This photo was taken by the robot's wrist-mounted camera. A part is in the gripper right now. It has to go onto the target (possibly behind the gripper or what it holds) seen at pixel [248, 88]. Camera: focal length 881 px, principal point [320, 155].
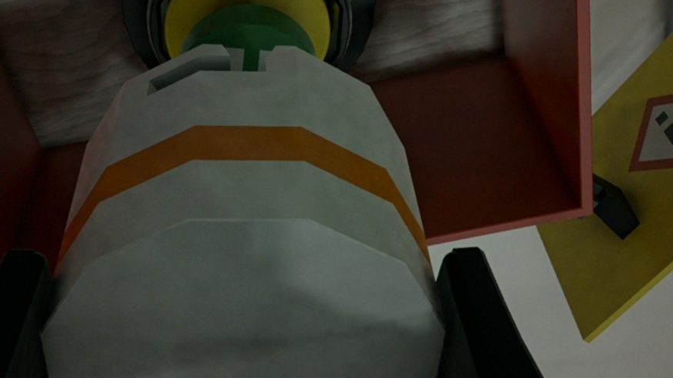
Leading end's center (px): [247, 178]
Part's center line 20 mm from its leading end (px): [247, 246]
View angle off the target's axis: 31°
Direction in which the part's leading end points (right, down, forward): [-0.06, -0.60, 0.80]
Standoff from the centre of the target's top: 32.5 mm

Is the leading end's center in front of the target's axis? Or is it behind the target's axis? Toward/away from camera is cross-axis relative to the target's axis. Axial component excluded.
Behind

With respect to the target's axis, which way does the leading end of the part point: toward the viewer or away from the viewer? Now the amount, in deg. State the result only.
1° toward

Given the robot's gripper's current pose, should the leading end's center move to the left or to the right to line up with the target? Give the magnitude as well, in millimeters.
0.4 mm right
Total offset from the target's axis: 1.6 mm
